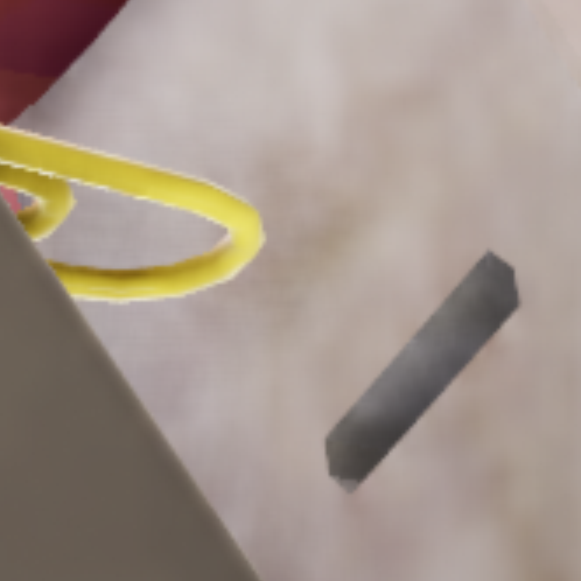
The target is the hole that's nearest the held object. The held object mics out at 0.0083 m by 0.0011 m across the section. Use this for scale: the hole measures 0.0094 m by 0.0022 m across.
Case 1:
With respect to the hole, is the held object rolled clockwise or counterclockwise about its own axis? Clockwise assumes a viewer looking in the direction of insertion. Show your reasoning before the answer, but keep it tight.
Across its leading end, its midline runs from (236, 250) to (239, 281)
Matched to the hole, that would run from (232, 253) to (243, 278)
So it's rolled about 23° clockwise
Answer: Clockwise
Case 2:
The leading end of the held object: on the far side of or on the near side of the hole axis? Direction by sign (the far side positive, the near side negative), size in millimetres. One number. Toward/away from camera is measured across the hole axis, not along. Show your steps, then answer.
Leading end at (237, 266), hole at (418, 374)
Gap along the axis ≈ 2.2 mm
Pushed straight in, it lands at (292, 278)
Its miss has a component of 141.7 px to the far side
Scale that way ≈ 22.0 px/mm
Offset = 141.7 / 22.0 = 6.4 mm
Answer: 6.4
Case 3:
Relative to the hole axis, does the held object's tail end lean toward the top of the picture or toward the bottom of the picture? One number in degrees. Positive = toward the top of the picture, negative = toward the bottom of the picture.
1
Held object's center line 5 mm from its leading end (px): (108, 233)
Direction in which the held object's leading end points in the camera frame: [0.86, 0.27, 0.43]
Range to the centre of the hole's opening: 8.7 cm
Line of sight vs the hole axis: 48°
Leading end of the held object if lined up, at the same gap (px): (361, 361)
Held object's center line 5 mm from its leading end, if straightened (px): (110, 236)
